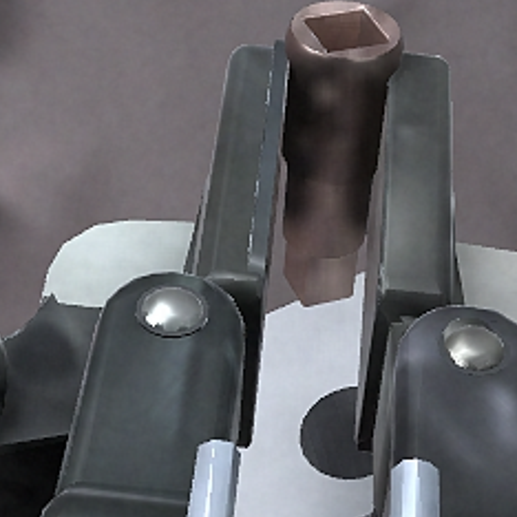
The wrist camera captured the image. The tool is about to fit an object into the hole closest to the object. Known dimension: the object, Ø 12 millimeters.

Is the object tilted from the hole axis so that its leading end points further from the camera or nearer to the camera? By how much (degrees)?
Nearer, 7°
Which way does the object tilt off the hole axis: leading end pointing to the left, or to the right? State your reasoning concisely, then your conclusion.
Leading end at [317, 286]
30 mm back along its center line: [342, 62]
If it were straight, that would be at [264, 98]
The difference has a component of 85.7 px to the right
At about 9.98 px/mm, that's 85.7 / 9.98 = 8.6 mm
Its back end leans asin(8.6 / 30) = 17° that way, so its leading end points to the left
Answer: Left
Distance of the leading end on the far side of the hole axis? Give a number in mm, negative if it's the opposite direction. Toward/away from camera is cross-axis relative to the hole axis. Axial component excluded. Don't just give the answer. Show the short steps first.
Leading end at [317, 286], hole at [353, 431]
Gap along the axis ≈ 21.4 mm
Pushed straight in, it lands at [348, 396]
Its miss has a component of 35.4 px further from the camera
Scale that way ≈ 6.86 px/mm
Offset = 35.4 / 6.86 = 5.2 mm
Answer: 5.2
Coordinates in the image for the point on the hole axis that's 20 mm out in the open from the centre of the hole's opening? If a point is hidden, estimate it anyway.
[324, 330]
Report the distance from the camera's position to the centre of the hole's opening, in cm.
19.1 cm
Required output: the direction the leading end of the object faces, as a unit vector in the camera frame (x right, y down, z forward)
[-0.06, 0.81, 0.58]
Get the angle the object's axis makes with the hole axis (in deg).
18°
